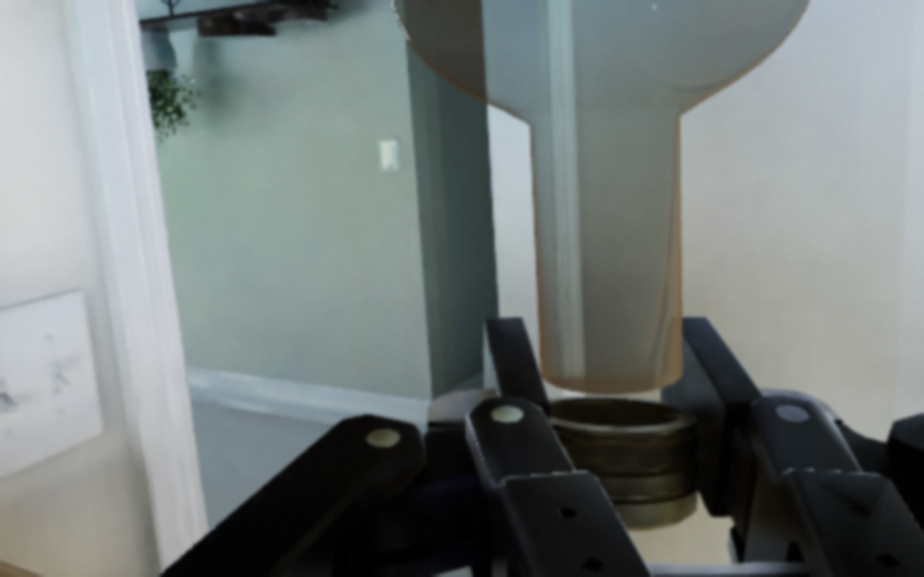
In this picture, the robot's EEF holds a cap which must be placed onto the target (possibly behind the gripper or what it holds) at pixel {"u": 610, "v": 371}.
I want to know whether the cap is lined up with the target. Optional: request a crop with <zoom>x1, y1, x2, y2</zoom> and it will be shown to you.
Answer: <zoom>440, 280, 710, 550</zoom>
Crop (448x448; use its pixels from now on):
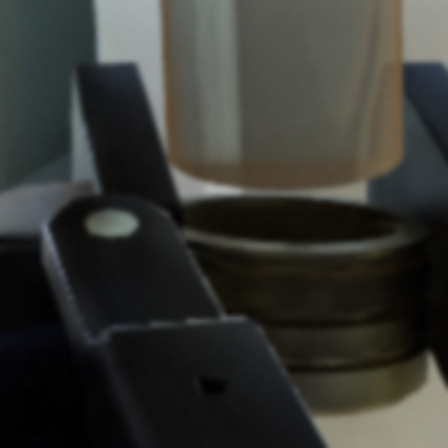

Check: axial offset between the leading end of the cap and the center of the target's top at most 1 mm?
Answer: No
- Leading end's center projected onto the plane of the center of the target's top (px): (282, 153)

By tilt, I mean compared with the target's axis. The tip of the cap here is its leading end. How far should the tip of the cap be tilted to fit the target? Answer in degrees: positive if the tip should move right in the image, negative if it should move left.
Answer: -3°

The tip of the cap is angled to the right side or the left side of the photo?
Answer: It is angled to the right side.
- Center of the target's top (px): (283, 151)
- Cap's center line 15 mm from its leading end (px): (281, 354)
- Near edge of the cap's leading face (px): (286, 250)
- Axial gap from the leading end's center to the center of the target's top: 7.3 mm
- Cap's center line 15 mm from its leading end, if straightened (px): (287, 346)

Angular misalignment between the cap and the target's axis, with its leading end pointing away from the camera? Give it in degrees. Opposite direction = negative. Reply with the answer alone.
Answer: 9

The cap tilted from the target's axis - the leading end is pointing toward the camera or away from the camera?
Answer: Away
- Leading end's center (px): (284, 218)
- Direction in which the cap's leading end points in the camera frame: [0.01, -1.00, -0.07]

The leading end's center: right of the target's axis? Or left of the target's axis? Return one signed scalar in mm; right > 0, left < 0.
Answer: -0.1
